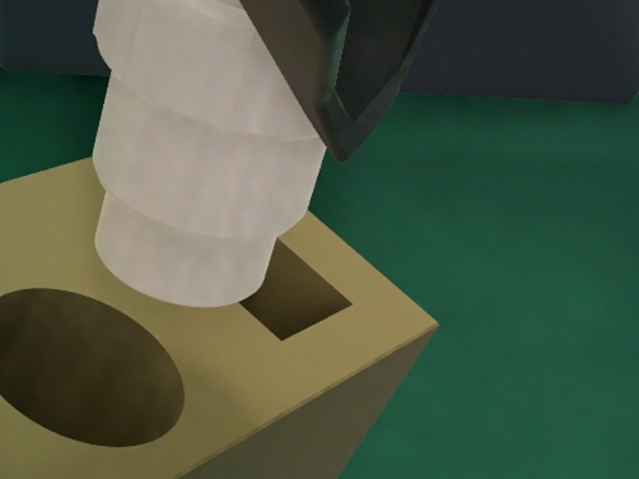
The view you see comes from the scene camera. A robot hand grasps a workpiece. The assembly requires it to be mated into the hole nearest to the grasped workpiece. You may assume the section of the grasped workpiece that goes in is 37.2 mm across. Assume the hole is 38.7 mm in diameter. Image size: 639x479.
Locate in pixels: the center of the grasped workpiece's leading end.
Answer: [179, 258]
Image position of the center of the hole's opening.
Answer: [81, 364]
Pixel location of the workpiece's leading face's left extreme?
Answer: [97, 231]
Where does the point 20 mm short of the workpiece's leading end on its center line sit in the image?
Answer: [206, 160]
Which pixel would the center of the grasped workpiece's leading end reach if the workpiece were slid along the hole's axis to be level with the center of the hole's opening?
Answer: [131, 346]
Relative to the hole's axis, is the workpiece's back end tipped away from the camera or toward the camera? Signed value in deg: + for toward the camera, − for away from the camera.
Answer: -1
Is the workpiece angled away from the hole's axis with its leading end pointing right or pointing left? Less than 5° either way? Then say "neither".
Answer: right
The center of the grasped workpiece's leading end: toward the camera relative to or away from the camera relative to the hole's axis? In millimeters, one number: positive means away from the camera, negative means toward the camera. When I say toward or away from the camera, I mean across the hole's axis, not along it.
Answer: 11
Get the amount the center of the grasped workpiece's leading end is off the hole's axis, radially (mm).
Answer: 13
